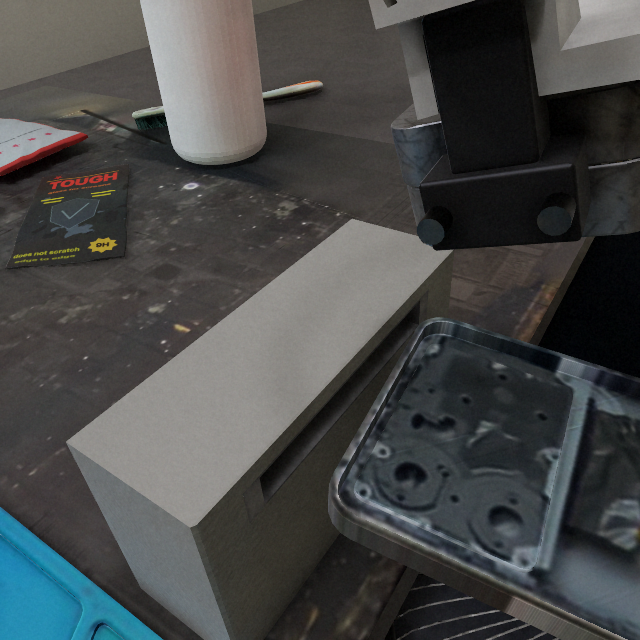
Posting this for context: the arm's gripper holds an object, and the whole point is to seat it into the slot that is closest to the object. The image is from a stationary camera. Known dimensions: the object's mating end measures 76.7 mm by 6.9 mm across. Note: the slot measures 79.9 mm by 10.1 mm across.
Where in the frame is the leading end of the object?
[379, 399]

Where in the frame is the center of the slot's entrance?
[353, 387]

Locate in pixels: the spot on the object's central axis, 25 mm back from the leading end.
[469, 433]

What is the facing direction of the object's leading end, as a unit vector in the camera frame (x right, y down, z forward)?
[-0.89, -0.31, 0.33]

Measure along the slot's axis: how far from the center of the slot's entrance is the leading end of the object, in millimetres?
8.4 mm

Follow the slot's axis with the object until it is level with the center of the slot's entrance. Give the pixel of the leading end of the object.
[353, 387]

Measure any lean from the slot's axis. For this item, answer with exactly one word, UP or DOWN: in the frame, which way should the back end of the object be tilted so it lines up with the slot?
DOWN

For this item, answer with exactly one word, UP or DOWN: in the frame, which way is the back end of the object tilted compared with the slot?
UP

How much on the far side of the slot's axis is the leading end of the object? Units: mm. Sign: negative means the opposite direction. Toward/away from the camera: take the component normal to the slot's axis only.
-0.3

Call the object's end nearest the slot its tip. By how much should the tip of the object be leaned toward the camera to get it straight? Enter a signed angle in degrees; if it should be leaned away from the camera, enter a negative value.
-9°

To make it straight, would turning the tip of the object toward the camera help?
No
